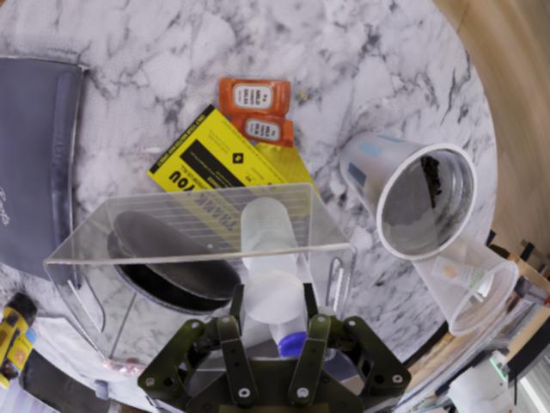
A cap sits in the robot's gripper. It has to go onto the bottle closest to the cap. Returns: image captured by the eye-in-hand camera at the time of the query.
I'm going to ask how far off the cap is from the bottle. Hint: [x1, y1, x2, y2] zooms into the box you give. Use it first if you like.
[230, 230, 330, 330]
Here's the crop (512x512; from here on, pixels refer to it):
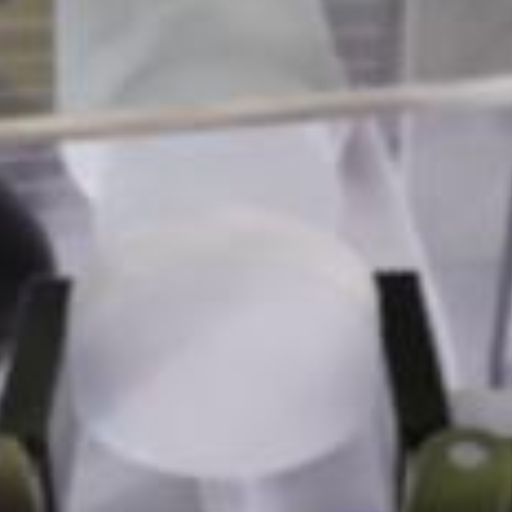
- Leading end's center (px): (223, 325)
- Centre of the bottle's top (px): (219, 217)
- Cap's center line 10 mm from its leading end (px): (225, 373)
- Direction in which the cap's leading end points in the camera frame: [-0.02, -0.42, 0.91]
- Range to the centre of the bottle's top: 22.1 cm
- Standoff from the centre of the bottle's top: 25.2 mm
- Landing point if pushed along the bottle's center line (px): (207, 218)
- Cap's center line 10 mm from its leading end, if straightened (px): (231, 373)
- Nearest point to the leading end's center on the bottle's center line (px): (236, 323)
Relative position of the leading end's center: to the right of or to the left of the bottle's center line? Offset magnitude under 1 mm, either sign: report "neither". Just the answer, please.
Left
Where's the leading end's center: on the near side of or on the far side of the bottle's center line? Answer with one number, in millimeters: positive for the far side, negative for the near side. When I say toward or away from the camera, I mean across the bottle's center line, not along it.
0.0
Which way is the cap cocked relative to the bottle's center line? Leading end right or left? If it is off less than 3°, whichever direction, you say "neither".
Right
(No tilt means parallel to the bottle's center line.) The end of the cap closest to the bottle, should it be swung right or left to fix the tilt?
It should be swung left.
